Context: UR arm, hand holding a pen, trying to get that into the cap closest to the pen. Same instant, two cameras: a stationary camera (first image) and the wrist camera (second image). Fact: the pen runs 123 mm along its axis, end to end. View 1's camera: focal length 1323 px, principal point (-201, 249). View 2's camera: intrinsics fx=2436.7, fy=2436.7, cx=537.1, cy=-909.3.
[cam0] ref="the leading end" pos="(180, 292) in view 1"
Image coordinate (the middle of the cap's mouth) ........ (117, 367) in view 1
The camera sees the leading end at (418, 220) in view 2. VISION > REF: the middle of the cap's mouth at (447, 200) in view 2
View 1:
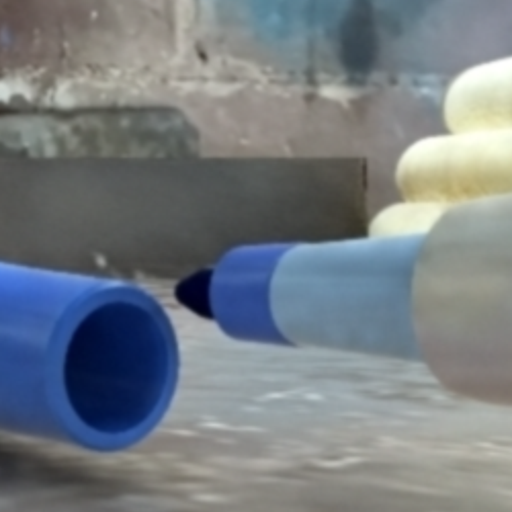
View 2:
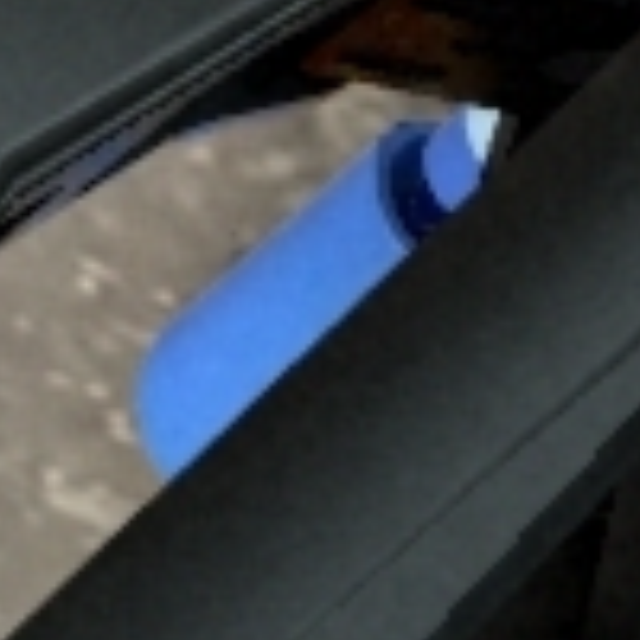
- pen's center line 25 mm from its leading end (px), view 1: (446, 298)
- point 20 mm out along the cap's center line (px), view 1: (299, 400)
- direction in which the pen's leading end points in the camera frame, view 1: [-0.47, 0.01, 0.88]
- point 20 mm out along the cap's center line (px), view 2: (588, 65)
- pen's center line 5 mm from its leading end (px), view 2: (451, 188)
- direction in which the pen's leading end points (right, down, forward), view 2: [-0.54, 0.71, 0.45]
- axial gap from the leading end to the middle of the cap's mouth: 4 mm
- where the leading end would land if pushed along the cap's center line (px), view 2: (393, 243)
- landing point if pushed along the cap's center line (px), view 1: (151, 289)
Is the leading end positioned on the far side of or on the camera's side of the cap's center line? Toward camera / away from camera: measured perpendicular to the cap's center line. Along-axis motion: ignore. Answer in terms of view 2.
camera's side
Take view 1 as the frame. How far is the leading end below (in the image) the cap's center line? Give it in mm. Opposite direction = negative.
-7
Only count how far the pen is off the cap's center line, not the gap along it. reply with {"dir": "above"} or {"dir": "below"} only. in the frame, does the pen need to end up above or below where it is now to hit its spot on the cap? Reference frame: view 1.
{"dir": "below"}
